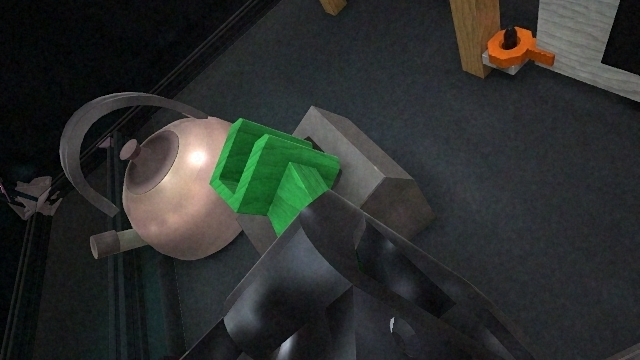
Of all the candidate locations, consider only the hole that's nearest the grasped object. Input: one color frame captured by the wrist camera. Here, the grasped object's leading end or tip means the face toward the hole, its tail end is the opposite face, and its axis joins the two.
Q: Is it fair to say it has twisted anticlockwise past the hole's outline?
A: Yes
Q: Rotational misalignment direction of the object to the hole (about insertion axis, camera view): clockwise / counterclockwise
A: counterclockwise
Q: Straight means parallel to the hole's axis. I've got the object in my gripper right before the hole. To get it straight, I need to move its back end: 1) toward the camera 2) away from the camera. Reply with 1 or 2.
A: 1
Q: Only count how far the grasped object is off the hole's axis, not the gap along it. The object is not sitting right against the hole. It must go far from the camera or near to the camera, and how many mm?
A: Far from the camera, by 7.7 mm.
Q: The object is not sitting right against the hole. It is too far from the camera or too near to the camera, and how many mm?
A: Too near to the camera, by 7.7 mm.
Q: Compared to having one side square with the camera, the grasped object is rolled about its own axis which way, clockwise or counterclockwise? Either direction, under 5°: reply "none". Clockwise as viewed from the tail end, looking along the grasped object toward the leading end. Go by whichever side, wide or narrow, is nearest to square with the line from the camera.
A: clockwise
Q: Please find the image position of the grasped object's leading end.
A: (313, 180)
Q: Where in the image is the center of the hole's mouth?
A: (304, 181)
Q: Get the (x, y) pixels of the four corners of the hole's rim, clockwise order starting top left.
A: (306, 133), (345, 174), (302, 228), (269, 186)
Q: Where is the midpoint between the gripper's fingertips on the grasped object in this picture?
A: (320, 225)
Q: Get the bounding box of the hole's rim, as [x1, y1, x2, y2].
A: [269, 133, 345, 228]
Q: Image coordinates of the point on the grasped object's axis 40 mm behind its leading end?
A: (235, 162)
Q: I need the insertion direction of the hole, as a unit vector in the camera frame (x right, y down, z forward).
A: [0.57, 0.03, 0.82]
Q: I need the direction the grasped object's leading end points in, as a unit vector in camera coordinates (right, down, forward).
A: [0.67, 0.16, 0.72]
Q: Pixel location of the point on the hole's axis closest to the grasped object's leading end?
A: (299, 180)
